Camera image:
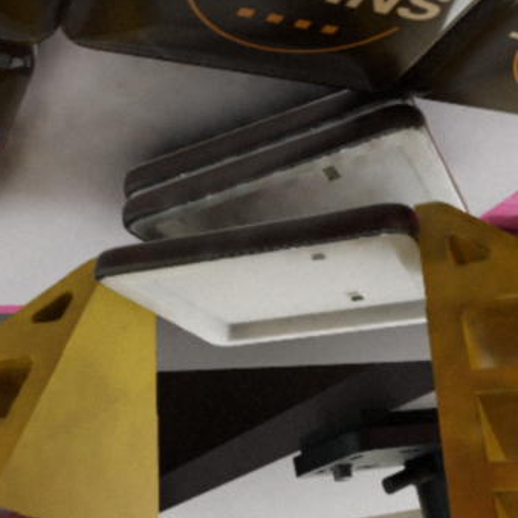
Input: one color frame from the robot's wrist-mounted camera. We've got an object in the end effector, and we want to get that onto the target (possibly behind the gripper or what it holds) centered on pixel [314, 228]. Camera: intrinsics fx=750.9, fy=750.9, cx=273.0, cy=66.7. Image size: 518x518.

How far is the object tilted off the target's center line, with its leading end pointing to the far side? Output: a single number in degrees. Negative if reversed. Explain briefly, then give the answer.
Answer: Leading end at (292, 264)
10 mm back along its center line: (295, 323)
If it were straight, that would be at (303, 322)
The difference has a component of 0.2 px to the far side
At about 1.72 px/mm, that's 0.2 / 1.72 = 0.1 mm
Its back end leans asin(0.1 / 10) = 1° that way, so its leading end points to the near side
So: -1
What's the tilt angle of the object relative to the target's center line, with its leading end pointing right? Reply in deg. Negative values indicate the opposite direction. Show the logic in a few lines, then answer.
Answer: Leading end at (292, 264)
10 mm back along its center line: (295, 323)
If it were straight, that would be at (303, 322)
The difference has a component of 8.6 px left
At about 6.07 px/mm, that's 8.6 / 6.07 = 1.4 mm
Its back end leans asin(1.4 / 10) = 8° that way, so its leading end points right
So: 8
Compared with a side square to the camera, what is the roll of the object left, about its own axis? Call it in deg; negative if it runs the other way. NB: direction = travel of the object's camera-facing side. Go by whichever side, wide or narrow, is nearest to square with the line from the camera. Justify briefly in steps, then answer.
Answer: Across its leading end, its midline runs from (169, 282) to (428, 244)
Square to the camera, that would run from (156, 270) to (429, 258)
So it's rolled about 17° left
So: 17
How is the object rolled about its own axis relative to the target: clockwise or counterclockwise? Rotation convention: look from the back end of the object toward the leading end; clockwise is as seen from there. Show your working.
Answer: Across its leading end, its midline runs from (169, 282) to (428, 244)
Matched to the target, that would run from (171, 283) to (427, 242)
So it's rolled about 2° clockwise
So: clockwise
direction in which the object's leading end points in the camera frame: [-0.03, -0.84, 0.55]
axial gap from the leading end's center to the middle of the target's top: 5.0 mm
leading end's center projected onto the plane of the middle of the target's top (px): (287, 237)
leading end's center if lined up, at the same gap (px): (320, 255)
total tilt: 8°
